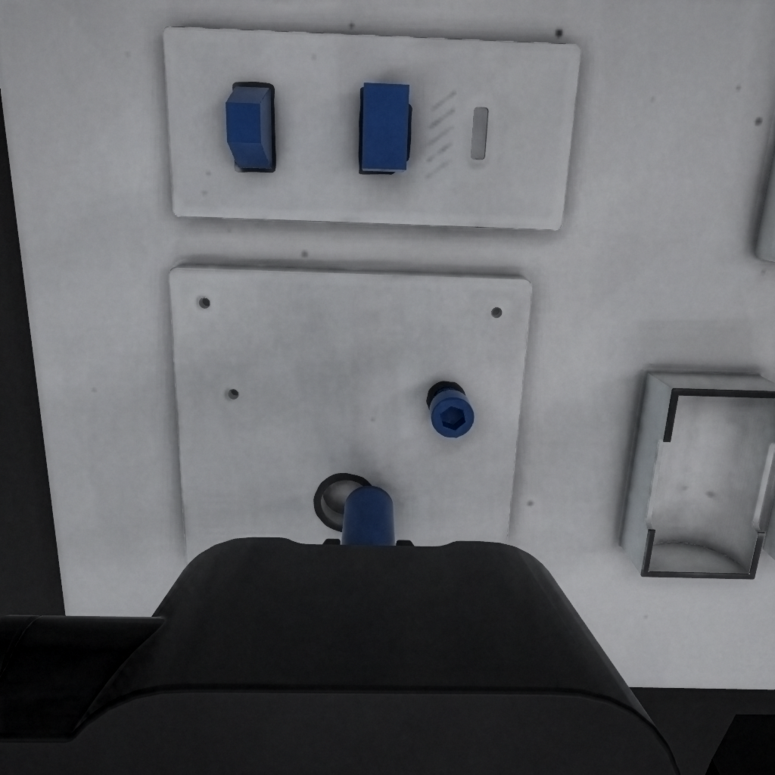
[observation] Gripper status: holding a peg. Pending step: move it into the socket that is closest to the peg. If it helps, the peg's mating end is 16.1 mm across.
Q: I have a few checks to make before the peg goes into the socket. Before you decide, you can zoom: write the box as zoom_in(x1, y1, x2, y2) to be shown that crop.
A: zoom_in(270, 400, 440, 570)
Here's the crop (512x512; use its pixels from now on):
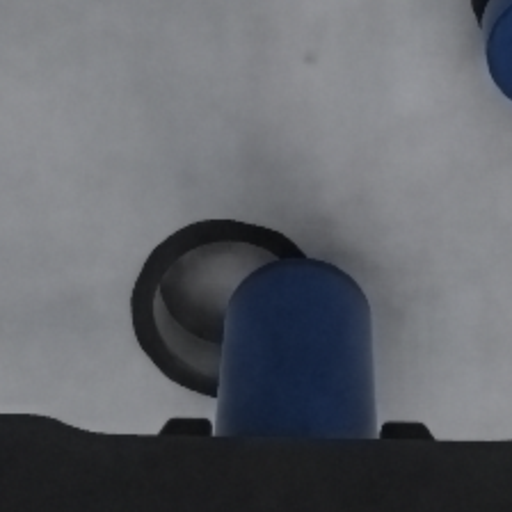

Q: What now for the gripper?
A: Shift the peg 7.7 mm left and 1.9 mm to the far side. Then slide it straight in.
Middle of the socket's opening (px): (229, 311)
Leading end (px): (298, 321)
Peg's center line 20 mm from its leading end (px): (296, 417)
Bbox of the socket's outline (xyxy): [153, 240, 306, 379]
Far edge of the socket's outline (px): (225, 379)
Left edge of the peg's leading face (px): (225, 317)
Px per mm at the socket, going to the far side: 8.1
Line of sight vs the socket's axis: 26.9 degrees
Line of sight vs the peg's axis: 27.9 degrees
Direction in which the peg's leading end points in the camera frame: [-0.02, -0.30, 0.95]
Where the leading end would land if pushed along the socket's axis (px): (299, 299)
